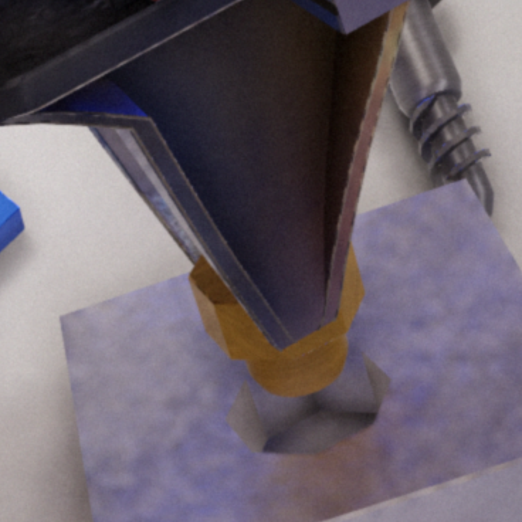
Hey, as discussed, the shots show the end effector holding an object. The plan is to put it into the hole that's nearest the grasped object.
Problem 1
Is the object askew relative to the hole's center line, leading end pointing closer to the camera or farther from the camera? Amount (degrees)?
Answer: closer, 1 degree
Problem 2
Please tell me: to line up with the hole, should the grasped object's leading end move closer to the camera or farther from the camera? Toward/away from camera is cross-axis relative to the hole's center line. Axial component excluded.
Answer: closer
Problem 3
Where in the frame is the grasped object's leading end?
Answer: (301, 369)
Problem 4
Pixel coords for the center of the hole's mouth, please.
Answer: (307, 399)
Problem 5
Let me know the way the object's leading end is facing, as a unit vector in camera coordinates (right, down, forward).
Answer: [0.30, 0.79, 0.54]
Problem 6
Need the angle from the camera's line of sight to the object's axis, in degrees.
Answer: 54 degrees
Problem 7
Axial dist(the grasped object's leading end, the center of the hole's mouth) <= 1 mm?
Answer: yes
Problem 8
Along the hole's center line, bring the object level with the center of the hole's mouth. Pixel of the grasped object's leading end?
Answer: (302, 371)
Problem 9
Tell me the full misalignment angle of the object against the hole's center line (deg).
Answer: 1 degree
